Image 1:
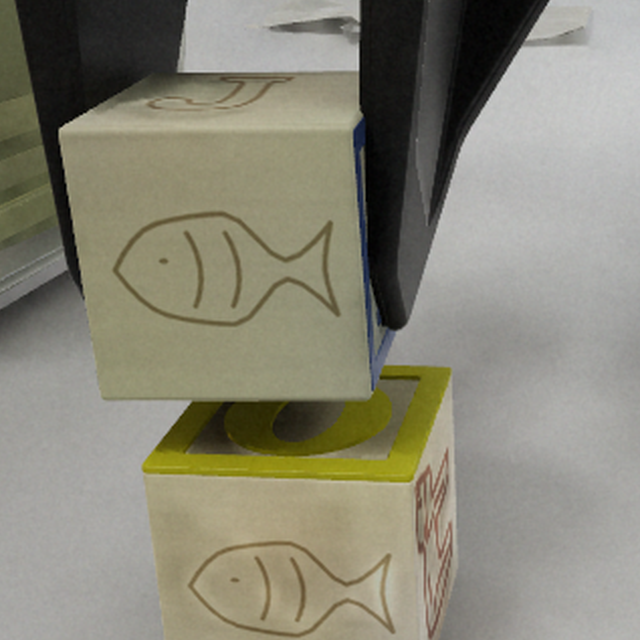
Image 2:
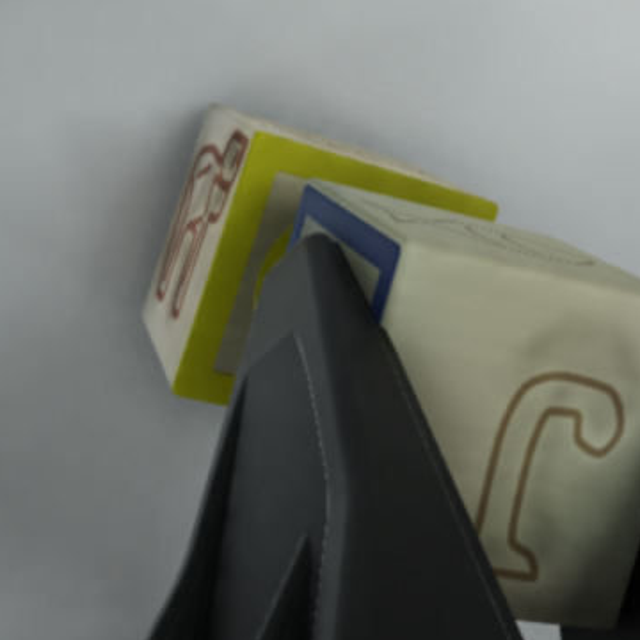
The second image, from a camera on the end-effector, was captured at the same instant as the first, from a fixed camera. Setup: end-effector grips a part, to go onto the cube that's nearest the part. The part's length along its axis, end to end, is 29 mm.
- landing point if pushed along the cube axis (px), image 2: [376, 321]
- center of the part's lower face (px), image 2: [397, 340]
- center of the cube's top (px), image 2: [341, 296]
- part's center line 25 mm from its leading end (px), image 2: [496, 429]

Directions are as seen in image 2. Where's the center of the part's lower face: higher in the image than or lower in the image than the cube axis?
lower

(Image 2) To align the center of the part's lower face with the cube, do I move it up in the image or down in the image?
up
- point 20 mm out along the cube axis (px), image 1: [296, 246]

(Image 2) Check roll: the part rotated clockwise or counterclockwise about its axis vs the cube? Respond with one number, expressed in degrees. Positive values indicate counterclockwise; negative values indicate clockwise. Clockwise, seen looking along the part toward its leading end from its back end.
2

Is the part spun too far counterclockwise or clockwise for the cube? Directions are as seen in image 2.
Counterclockwise
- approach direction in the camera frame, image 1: [0.00, 0.93, 0.37]
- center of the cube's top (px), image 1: [308, 411]
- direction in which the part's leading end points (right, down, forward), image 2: [-0.33, -0.15, 0.93]
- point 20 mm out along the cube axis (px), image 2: [401, 353]
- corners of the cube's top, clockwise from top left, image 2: [256, 128], [502, 203], [420, 449], [169, 396]

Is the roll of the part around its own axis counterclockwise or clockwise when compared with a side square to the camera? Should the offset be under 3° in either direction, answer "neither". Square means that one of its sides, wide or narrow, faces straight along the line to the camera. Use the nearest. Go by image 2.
counterclockwise
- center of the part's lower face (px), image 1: [267, 349]

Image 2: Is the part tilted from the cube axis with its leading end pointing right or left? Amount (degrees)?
left, 1°
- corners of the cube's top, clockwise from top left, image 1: [223, 359], [453, 365], [413, 476], [137, 466]
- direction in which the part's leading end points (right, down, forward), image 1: [0.02, 0.93, 0.37]

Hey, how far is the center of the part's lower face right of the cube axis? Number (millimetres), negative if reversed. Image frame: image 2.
4.0

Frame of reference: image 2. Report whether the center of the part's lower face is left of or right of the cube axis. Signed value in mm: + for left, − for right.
-4.0
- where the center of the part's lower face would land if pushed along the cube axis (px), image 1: [272, 404]
